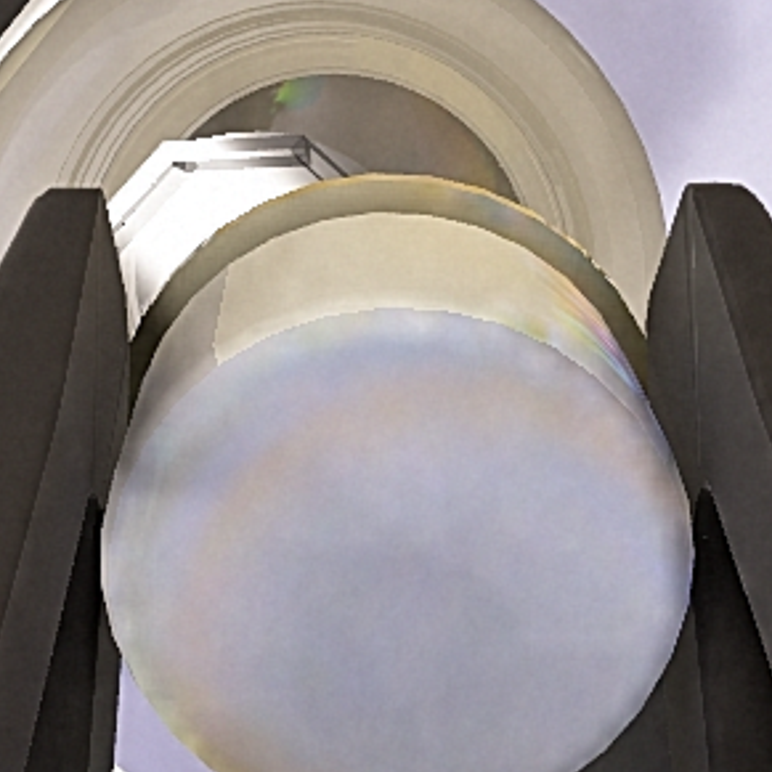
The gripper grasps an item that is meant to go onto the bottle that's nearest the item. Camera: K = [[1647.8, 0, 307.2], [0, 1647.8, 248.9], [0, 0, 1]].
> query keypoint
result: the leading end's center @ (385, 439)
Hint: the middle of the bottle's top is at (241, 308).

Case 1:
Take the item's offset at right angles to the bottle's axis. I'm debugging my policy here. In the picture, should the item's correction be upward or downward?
Upward
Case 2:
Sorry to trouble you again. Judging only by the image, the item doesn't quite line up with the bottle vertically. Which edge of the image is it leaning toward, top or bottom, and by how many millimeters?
Bottom, 7.3 mm
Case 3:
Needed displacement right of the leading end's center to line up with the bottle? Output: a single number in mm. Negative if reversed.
-10.0
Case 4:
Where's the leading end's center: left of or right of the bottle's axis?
Right
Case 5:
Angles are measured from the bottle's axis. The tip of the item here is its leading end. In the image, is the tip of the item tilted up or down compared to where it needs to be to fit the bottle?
up
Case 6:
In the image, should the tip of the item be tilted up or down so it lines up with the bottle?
down
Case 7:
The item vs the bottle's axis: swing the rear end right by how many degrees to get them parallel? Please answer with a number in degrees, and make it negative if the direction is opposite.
-1
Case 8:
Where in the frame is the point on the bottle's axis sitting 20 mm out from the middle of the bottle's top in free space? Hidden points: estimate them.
(214, 319)
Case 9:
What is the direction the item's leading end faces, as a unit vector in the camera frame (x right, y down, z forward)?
[0.01, -0.28, 0.96]
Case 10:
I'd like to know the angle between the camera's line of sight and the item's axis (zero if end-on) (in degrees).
23°
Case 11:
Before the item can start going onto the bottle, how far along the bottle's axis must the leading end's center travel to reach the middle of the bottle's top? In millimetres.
Can't tell exactly when looking along the axis: roughly 10 to 22 mm. A side view would settle it.
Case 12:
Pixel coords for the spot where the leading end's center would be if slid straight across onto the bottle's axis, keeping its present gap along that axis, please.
(219, 317)
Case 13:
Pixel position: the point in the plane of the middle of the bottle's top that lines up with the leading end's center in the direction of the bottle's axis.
(383, 413)
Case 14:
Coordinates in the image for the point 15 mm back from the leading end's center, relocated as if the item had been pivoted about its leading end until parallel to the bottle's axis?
(388, 472)
